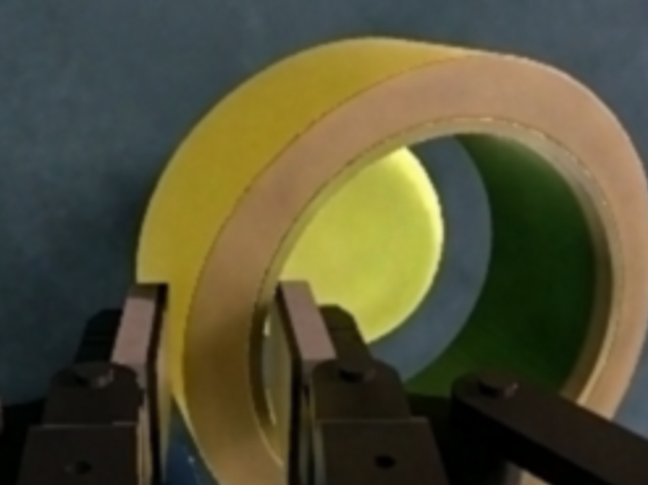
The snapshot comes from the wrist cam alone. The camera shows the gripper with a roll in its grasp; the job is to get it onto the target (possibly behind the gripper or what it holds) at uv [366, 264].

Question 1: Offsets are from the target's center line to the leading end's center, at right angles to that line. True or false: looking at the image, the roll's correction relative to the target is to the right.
True
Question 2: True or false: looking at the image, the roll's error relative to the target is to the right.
False
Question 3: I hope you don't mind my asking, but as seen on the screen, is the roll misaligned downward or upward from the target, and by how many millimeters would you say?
Upward, 3.2 mm
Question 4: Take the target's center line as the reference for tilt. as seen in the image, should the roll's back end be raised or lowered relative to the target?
it should be raised.
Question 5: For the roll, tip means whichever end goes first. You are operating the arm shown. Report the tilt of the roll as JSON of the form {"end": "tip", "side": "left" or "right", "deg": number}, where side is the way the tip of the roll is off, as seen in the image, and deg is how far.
{"end": "tip", "side": "left", "deg": 3}
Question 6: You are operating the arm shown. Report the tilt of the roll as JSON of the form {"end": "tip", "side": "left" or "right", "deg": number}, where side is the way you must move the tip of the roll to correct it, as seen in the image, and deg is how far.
{"end": "tip", "side": "right", "deg": 3}
